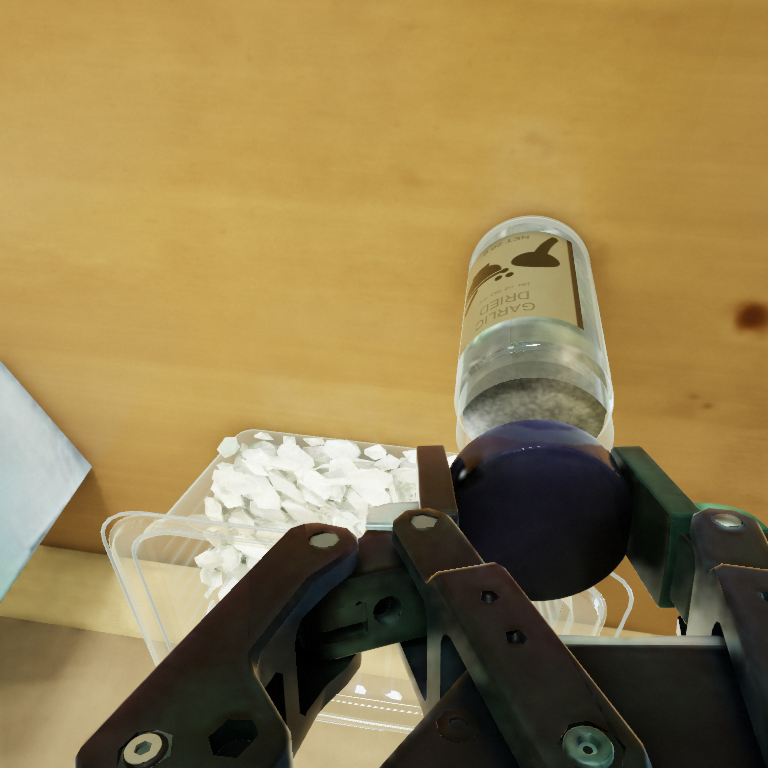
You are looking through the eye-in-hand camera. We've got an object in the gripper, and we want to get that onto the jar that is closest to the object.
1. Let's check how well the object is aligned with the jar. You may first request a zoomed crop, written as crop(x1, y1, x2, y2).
crop(340, 260, 690, 610)
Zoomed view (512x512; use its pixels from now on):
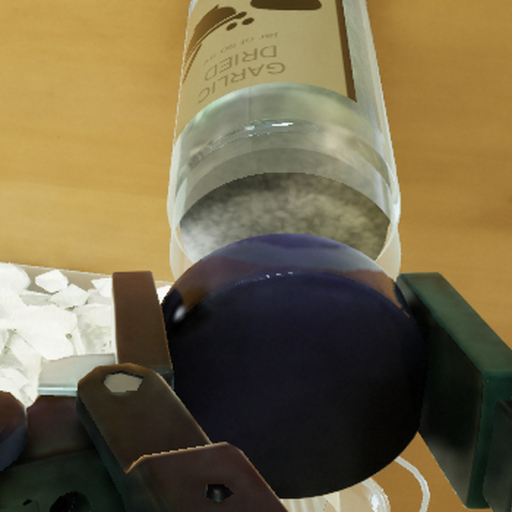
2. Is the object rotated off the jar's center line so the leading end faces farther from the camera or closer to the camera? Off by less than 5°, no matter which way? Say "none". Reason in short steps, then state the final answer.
Leading end at [279, 347]
10 mm back along its center line: [287, 382]
If it were straight, that would be at [281, 393]
The difference has a component of 9.4 px closer to the camera
At about 4.04 px/mm, that's 9.4 / 4.04 = 2.3 mm
Its tail end leans asin(2.3 / 10) = 13° that way, so its leading end points farther from the camera
=> farther
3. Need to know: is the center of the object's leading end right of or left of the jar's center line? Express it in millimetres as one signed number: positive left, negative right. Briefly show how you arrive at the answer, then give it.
Leading end at [279, 347], jar at [281, 229]
Gap along the axis ≈ 19.2 mm
Pushed straight on, it lands at [278, 270]
Its miss has a component of 4.5 px left
Scale that way ≈ 5.58 px/mm
Offset = 4.5 / 5.58 = 0.8 mm
=> +0.8
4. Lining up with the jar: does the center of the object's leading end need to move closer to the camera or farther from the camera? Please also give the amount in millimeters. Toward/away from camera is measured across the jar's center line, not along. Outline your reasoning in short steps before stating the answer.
Leading end at [279, 347], jar at [281, 229]
Gap along the axis ≈ 19.2 mm
Pushed straight on, it lands at [278, 270]
Its miss has a component of 40.8 px farther from the camera
Scale that way ≈ 4.05 px/mm
Offset = 40.8 / 4.05 = 10.1 mm
=> 10.1 mm closer
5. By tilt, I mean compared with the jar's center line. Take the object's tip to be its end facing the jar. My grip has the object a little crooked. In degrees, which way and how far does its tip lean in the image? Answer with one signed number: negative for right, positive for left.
6°
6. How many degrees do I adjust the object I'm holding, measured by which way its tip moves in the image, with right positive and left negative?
6°
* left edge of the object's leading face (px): [149, 354]
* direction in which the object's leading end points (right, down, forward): [0.08, -0.41, 0.91]
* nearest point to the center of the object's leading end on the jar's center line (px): [283, 306]
